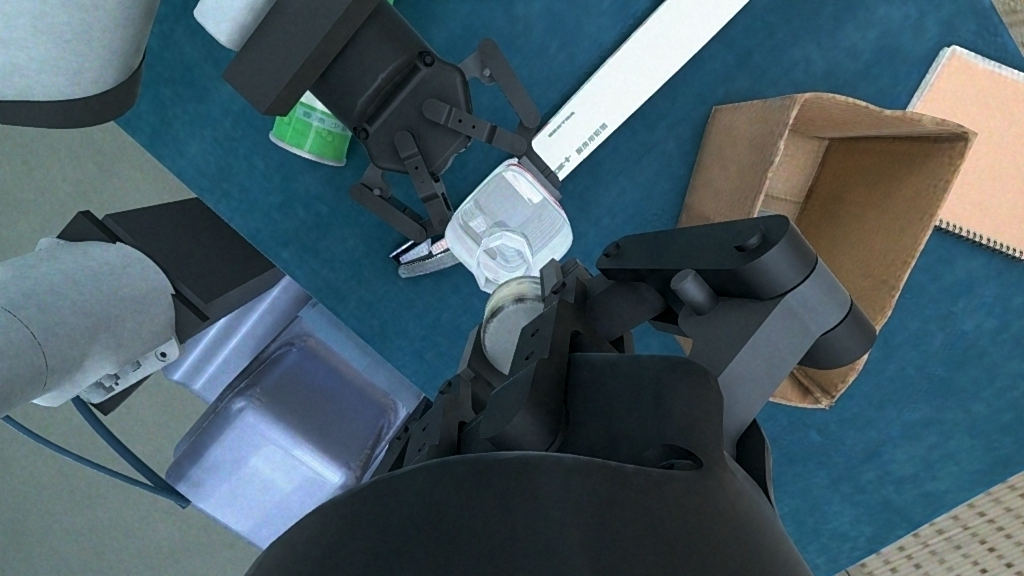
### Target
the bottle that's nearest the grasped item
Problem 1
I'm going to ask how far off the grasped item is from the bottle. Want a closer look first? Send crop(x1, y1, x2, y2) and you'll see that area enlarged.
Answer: crop(440, 200, 620, 380)
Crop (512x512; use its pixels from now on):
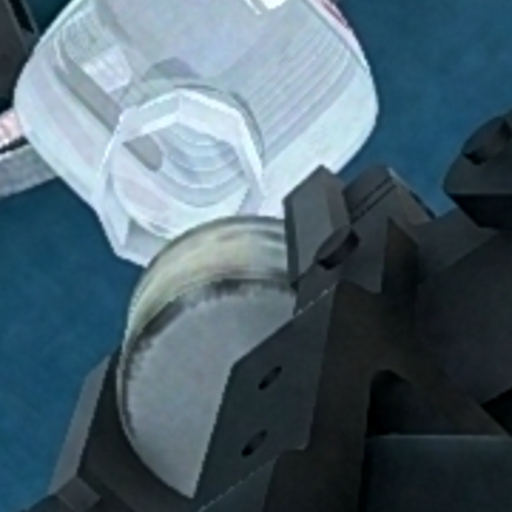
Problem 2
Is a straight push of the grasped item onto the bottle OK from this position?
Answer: No. Move the grasped item 11.1 mm left and 9.4 mm toward the camera. Then push it straight on.
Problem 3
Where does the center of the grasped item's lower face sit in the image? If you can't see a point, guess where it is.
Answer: (248, 329)
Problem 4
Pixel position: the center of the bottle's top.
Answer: (177, 197)
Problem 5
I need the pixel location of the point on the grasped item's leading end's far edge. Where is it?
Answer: (241, 438)
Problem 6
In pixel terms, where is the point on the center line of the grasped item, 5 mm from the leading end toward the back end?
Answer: (248, 344)
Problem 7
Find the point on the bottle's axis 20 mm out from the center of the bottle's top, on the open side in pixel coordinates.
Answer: (171, 238)
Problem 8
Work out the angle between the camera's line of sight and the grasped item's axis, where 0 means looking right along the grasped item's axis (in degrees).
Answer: 23 degrees
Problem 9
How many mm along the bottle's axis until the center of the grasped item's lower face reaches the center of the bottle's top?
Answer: 28.7 mm
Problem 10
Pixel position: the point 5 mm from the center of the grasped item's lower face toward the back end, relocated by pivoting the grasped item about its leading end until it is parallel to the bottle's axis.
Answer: (249, 344)
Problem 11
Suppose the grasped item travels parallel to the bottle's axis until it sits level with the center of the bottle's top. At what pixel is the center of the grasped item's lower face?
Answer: (246, 259)
